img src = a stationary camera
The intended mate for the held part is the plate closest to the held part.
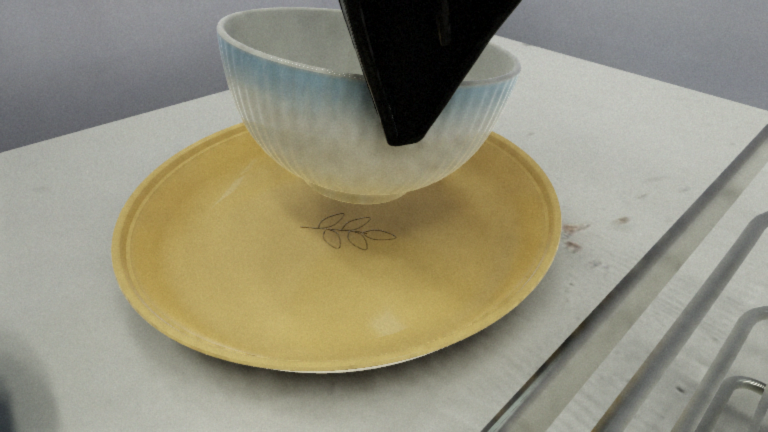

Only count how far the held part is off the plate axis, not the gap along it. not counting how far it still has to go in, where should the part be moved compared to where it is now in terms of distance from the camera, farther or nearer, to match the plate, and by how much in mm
nearer, 2.4 mm
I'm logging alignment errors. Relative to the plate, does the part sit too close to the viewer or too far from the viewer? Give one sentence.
It sits too far from the viewer.
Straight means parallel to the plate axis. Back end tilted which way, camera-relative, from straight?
Away from the camera.
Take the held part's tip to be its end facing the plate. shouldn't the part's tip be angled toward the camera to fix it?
no
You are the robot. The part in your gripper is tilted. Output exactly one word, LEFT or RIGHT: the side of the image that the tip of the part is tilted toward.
LEFT
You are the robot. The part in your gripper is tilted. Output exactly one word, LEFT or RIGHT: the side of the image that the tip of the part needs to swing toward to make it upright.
RIGHT
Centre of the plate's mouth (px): (340, 191)
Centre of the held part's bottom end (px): (356, 178)
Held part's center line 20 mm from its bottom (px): (361, 138)
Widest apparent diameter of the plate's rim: 435 px
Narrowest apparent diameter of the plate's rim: 250 px
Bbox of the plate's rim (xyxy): [119, 107, 552, 359]
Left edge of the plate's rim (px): (129, 208)
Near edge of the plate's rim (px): (349, 359)
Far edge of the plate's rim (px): (335, 107)
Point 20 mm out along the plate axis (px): (336, 153)
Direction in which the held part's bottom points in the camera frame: [-0.13, 0.85, 0.50]
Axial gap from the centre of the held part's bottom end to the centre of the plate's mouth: 4.8 mm
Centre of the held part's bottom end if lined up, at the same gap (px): (339, 183)
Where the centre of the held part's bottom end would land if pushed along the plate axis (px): (357, 187)
